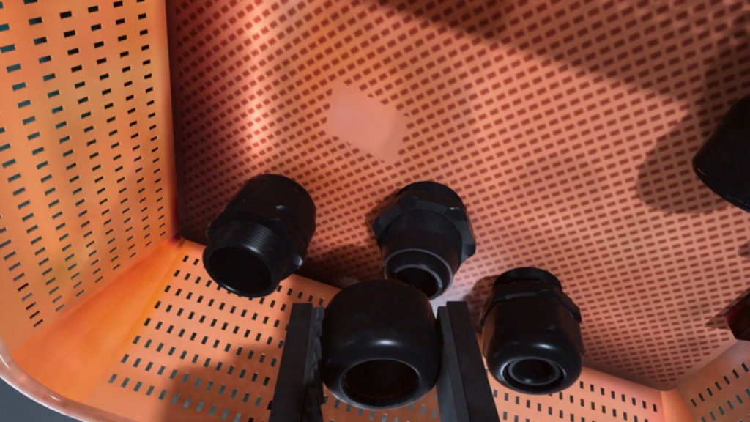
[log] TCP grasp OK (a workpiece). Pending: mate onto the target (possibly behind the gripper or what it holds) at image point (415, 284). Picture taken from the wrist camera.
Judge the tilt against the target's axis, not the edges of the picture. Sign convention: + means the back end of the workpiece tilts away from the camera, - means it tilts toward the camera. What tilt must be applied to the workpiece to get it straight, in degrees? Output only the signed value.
+4
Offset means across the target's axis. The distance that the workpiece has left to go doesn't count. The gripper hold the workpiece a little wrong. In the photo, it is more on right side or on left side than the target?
Left side
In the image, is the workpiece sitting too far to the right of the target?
No
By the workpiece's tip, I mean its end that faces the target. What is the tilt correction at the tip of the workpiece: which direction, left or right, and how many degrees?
Right, 12°
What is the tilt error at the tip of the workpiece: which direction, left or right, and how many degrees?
Left, 12°
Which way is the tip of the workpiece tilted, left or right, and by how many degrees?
Left, 12 degrees
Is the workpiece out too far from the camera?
Yes
